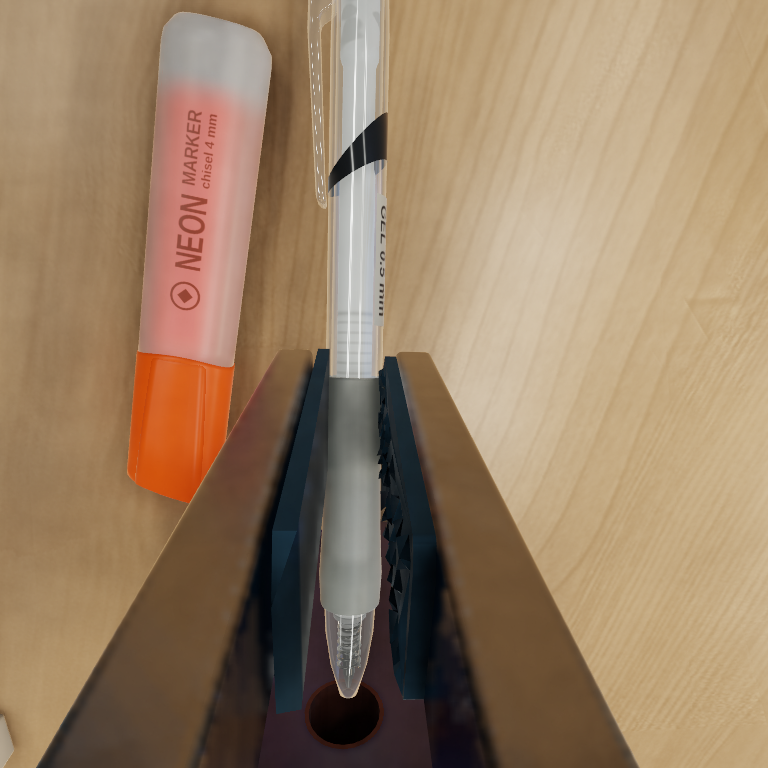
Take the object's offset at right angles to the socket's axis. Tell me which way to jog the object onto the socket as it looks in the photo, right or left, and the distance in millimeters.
Left, 1 millimeter
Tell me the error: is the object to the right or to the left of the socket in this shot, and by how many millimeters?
To the right, 1 millimeter
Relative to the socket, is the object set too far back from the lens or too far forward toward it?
Too far back from the lens, 2 mm.
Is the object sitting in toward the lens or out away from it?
out
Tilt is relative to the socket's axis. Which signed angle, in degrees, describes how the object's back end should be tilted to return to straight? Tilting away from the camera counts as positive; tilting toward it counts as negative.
-13°
